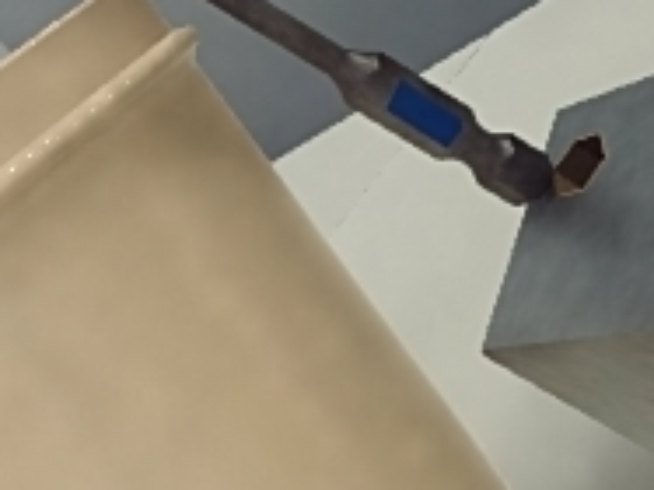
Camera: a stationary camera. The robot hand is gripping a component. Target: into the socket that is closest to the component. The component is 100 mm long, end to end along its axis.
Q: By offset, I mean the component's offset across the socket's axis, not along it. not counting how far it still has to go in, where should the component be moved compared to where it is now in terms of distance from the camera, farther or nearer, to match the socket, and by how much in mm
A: nearer, 3.9 mm

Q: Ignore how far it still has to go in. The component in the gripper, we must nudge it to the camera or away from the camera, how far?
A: To the camera, 3.9 mm.
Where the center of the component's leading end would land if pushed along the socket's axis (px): (540, 187)

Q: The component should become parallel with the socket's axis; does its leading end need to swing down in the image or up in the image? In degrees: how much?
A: 0°
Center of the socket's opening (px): (578, 165)
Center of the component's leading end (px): (537, 185)
